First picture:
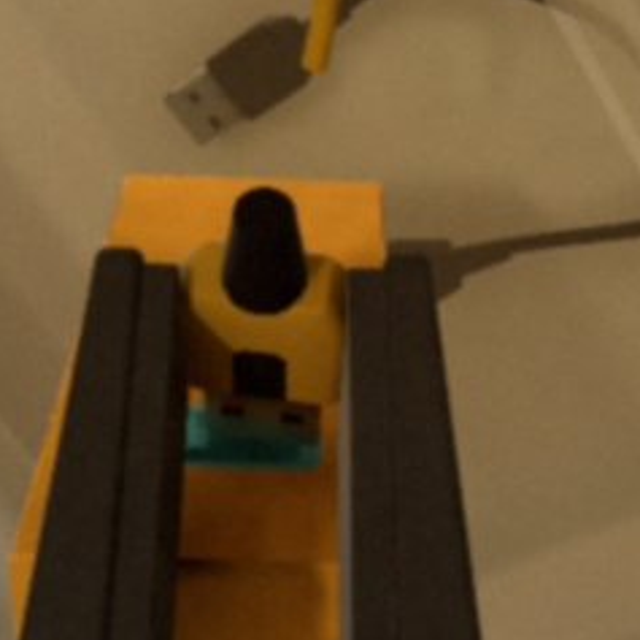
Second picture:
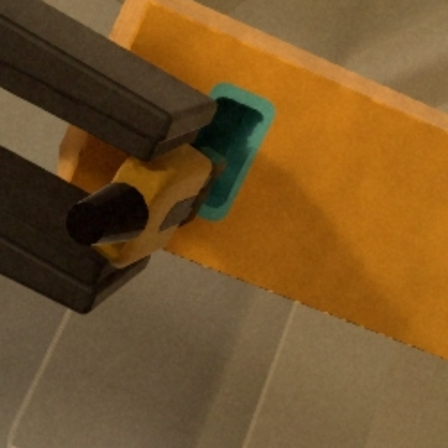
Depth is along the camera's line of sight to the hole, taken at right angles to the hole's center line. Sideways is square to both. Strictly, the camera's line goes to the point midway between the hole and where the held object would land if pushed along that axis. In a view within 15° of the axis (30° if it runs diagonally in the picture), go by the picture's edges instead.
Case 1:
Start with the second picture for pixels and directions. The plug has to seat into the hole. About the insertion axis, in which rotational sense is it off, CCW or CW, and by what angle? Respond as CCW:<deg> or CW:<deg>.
CW:6
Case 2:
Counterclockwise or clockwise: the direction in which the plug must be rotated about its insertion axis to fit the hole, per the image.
counterclockwise
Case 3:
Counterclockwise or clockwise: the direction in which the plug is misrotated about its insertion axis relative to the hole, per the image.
clockwise
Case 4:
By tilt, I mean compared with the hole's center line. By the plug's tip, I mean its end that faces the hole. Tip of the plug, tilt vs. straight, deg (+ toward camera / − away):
-23°
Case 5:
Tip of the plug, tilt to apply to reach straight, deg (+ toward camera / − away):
23°
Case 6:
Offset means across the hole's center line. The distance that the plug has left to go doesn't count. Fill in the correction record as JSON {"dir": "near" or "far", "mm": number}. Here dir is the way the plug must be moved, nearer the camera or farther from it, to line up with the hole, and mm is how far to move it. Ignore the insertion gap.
{"dir": "near", "mm": 2.3}
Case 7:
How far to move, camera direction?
2.3 mm toward the camera.
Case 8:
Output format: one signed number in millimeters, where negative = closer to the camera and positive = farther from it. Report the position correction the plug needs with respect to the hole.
-2.3
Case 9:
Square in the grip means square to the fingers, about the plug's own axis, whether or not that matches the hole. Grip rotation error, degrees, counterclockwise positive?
-7°
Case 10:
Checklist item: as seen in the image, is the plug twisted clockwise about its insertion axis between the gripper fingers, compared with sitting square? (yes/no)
Yes
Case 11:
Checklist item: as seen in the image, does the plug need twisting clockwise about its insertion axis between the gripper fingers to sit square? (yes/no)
No
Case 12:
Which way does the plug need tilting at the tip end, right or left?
Left
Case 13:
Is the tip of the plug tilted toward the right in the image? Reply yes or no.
yes
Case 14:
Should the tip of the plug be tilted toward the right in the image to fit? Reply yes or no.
no
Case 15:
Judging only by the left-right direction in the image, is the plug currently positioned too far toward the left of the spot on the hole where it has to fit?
Yes
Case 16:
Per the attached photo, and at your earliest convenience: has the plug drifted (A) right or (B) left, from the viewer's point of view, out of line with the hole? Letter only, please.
B
